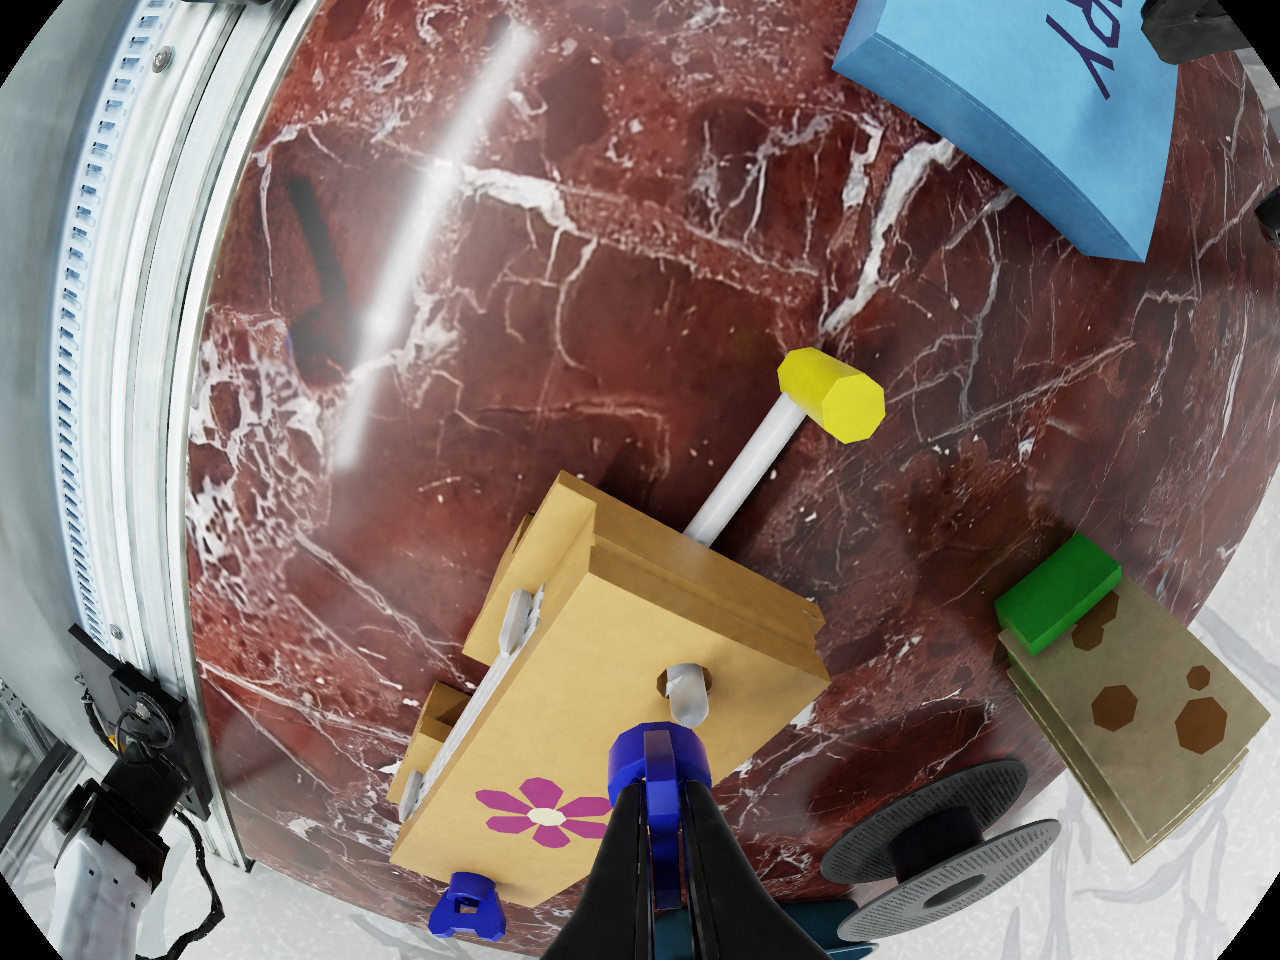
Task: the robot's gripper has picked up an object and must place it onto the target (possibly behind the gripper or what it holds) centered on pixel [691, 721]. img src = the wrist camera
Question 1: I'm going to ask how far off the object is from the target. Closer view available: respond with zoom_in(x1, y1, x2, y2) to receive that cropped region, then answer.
zoom_in(530, 690, 750, 910)
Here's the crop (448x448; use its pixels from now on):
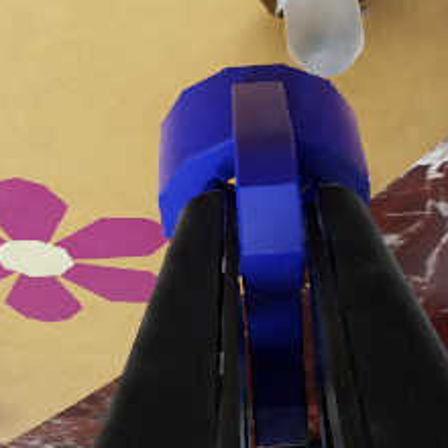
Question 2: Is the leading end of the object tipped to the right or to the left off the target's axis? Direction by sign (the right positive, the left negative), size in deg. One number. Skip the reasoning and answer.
-1.2
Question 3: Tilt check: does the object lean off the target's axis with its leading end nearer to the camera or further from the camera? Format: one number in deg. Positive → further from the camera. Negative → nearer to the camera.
+12.8
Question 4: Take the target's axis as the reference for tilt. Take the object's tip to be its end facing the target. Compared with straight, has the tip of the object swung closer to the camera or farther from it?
farther
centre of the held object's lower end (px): (258, 135)
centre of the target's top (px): (328, 63)
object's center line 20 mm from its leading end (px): (269, 266)
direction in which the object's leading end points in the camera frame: [-0.02, -0.18, 0.98]
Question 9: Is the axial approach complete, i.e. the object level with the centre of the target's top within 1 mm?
no
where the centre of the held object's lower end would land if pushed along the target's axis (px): (254, 67)
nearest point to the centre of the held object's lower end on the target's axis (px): (337, 131)
